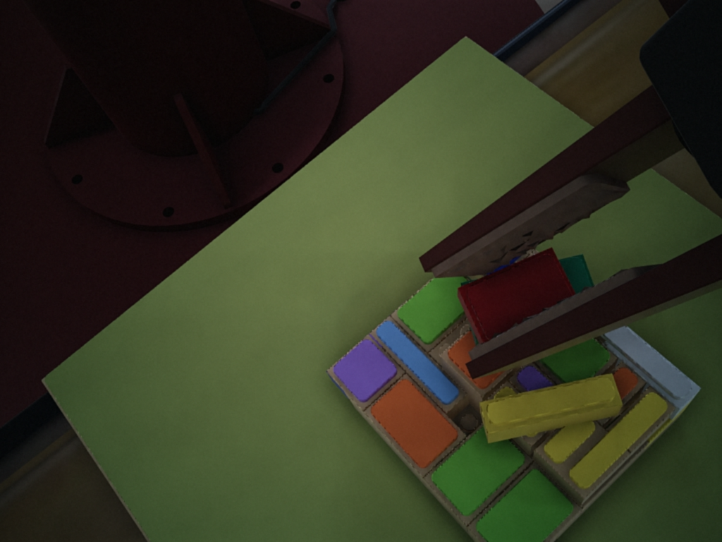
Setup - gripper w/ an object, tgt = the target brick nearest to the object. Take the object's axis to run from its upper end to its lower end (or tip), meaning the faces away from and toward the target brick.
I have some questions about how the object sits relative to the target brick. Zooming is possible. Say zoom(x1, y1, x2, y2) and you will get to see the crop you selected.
zoom(370, 170, 660, 460)
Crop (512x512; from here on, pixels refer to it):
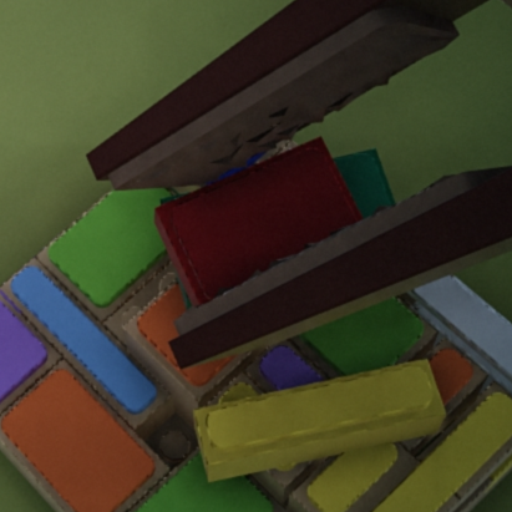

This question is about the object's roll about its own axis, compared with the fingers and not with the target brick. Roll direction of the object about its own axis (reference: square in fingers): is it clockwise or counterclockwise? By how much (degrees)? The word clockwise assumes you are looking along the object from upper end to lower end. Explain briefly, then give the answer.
Across its lower end, its midline runs from [232, 188] to [283, 291]
Square in the fingers, that would run from [233, 187] to [282, 292]
So it's rolled about 1° counterclockwise
Answer: 1° counterclockwise

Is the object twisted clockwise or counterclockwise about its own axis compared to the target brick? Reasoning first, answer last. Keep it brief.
Across its lower end, its midline runs from [232, 188] to [283, 291]
Matched to the target brick, that would run from [242, 184] to [272, 295]
So it's rolled about 11° counterclockwise
Answer: Counterclockwise

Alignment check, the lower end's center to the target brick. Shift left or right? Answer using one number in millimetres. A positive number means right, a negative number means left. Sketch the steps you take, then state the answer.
Lower end at [257, 239], target brick at [282, 215]
Gap along the axis ≈ 4.5 mm
Pushed straight on, it lands at [257, 252]
Its miss has a component of 23.4 px left
Scale that way ≈ 7.29 px/mm
Offset = 23.4 / 7.29 = 3.2 mm
Answer: +3.2

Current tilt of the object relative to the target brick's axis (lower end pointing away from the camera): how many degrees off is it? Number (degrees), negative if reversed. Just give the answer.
+12

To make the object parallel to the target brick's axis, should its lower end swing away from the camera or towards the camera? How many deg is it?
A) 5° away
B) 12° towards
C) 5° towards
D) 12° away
B

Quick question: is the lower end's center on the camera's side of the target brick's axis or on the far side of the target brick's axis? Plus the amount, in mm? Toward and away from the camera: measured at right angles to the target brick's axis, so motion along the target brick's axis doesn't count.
5.8 mm to the camera's side

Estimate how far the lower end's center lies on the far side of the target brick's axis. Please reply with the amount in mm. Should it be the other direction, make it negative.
-5.8

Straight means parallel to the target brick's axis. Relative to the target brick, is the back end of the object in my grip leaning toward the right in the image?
Yes

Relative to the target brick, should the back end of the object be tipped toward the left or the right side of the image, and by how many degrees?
Toward the left side, 5 degrees
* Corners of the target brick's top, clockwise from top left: [167, 197], [372, 149], [403, 235], [191, 284]
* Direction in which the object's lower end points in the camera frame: [0.11, 0.23, 0.97]
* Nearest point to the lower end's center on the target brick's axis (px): [283, 202]
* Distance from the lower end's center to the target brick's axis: 6.6 mm
